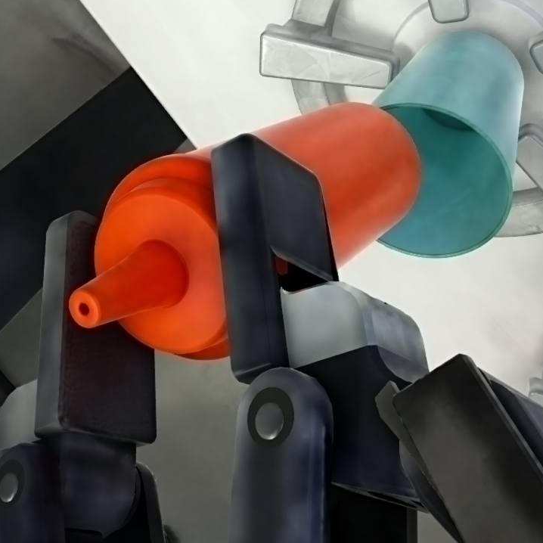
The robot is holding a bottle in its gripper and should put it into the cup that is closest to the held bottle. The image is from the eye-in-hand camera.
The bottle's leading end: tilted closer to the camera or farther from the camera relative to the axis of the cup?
Farther
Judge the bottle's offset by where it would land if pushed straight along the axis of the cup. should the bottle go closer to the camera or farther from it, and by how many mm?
farther from the camera, 4 mm
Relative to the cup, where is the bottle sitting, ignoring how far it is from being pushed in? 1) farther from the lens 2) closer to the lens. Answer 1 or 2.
2
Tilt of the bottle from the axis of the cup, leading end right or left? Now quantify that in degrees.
10° right
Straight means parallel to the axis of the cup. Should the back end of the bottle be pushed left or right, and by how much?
Right, 10°
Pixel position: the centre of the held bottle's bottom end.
(355, 168)
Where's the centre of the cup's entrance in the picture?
(417, 184)
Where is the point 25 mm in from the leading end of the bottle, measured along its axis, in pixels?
(319, 187)
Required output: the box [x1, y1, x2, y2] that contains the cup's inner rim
[336, 107, 507, 254]
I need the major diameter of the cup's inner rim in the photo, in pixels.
176
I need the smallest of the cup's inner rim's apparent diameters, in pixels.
142
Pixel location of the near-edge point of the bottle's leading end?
(388, 111)
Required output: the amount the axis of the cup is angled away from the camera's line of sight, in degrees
34
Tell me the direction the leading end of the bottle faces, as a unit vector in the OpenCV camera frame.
[0.48, -0.16, 0.86]
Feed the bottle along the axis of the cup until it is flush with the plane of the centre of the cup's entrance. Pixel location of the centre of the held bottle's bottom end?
(368, 146)
